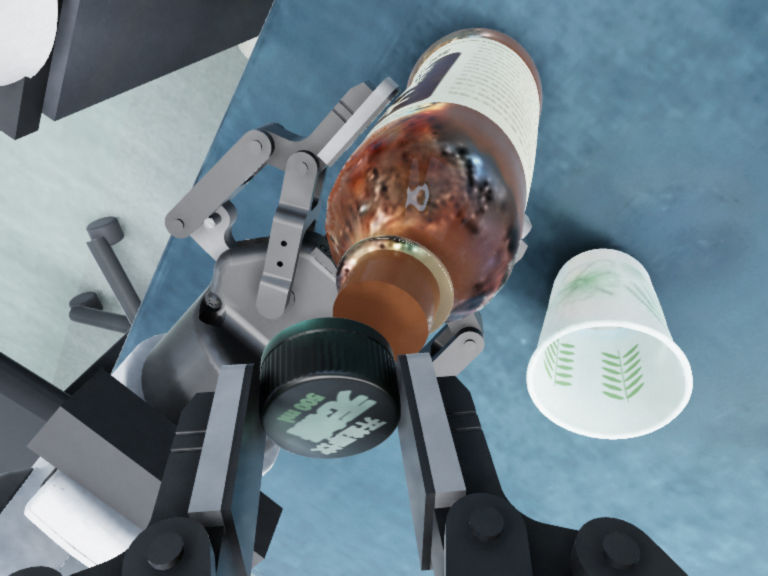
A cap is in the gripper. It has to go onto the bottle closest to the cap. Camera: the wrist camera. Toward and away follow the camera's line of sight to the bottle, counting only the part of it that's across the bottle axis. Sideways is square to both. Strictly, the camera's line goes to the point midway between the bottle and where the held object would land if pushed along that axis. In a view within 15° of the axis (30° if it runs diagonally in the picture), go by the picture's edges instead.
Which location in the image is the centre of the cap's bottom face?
(328, 364)
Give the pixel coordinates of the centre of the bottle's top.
(379, 322)
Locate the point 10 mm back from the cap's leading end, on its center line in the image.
(329, 398)
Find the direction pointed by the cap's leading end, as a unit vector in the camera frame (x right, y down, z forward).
[-0.09, -0.66, 0.75]
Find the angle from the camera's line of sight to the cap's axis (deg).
49
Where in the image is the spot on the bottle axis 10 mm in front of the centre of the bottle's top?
(367, 347)
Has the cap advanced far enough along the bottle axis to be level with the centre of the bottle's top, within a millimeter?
no
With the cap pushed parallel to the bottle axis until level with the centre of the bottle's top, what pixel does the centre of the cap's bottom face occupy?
(351, 322)
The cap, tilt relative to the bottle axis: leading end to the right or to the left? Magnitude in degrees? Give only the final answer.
23 degrees left
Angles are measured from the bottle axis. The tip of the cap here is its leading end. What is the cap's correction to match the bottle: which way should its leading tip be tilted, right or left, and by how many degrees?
Right, 23 degrees
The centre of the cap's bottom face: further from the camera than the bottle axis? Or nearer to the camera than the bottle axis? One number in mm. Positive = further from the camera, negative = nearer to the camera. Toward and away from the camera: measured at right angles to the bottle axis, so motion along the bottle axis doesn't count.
4.2
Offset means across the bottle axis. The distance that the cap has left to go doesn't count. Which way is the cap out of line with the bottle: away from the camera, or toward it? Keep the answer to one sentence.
It is out of line away from the camera.
